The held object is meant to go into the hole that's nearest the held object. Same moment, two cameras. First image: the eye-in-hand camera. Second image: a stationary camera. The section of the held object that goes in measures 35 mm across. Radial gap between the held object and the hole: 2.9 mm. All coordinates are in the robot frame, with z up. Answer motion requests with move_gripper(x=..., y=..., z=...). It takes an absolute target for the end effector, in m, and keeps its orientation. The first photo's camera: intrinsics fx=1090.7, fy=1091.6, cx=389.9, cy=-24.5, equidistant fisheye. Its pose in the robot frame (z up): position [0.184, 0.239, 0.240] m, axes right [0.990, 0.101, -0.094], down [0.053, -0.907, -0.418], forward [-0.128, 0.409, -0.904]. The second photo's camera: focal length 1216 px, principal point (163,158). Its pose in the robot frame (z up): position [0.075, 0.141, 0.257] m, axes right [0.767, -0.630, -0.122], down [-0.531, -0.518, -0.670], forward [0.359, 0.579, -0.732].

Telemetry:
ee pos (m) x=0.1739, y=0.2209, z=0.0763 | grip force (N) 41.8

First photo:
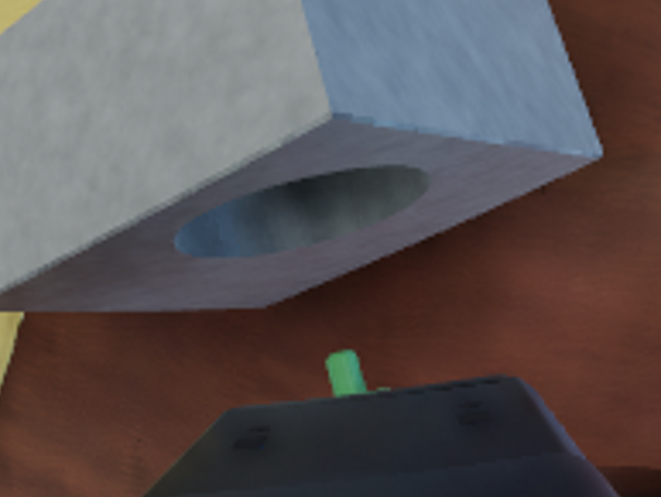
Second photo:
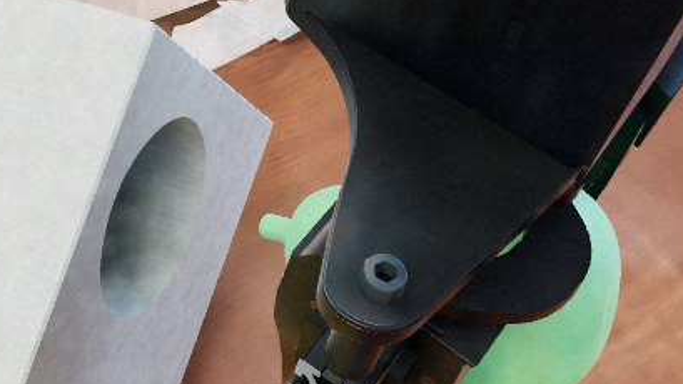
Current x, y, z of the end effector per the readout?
x=0.1739, y=0.2209, z=0.0763

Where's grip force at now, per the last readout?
41.8 N

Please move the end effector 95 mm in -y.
move_gripper(x=0.1739, y=0.1259, z=0.0763)
